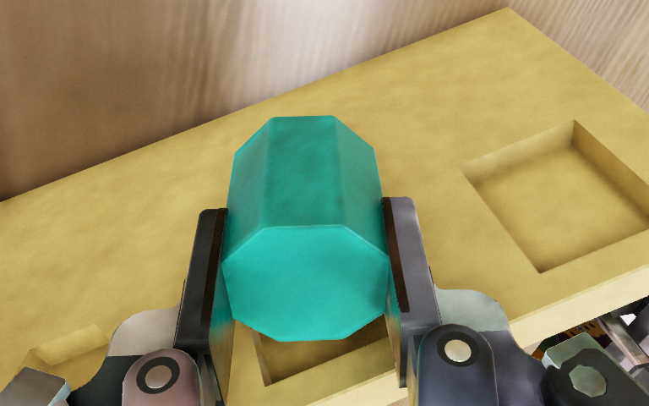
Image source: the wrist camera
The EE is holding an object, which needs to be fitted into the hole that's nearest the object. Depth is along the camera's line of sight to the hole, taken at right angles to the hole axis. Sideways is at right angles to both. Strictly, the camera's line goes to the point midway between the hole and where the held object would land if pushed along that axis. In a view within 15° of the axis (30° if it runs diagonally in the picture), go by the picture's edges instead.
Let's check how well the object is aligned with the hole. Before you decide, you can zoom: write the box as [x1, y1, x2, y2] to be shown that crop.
[210, 76, 540, 406]
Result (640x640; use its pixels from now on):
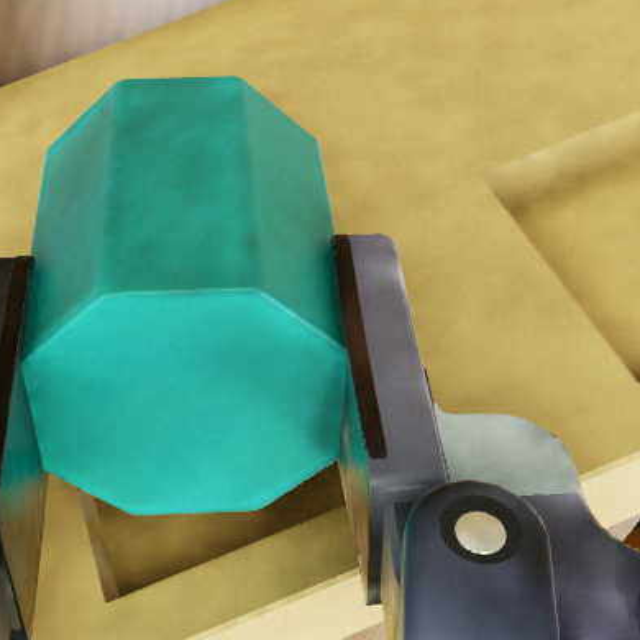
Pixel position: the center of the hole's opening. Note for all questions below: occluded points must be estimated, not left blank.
(202, 409)
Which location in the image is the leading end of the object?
(192, 388)
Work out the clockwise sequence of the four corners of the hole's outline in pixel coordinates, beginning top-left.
(42, 347), (281, 253), (397, 483), (105, 603)
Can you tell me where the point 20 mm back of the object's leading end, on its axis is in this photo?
(187, 281)
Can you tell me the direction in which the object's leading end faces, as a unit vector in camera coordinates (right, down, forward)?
[0.01, 0.76, 0.65]
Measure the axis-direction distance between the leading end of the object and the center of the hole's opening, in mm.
5
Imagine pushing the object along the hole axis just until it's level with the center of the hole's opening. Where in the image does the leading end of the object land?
(201, 408)
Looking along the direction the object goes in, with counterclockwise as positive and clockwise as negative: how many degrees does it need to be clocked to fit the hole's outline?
15°
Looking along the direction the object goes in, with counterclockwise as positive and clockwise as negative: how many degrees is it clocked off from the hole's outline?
-15°
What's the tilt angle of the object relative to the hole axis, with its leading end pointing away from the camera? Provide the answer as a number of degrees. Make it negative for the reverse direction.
-3
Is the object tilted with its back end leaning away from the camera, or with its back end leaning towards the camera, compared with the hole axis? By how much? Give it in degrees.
3° away
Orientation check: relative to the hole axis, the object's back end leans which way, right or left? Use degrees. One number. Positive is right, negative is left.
14
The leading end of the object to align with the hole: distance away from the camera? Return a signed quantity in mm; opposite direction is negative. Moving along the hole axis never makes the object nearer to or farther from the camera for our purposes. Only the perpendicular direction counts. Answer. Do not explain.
0
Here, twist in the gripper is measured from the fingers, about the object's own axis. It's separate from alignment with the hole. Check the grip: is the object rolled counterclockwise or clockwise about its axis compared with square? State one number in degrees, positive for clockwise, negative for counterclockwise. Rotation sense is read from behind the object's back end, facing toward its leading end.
1
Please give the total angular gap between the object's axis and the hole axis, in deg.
14
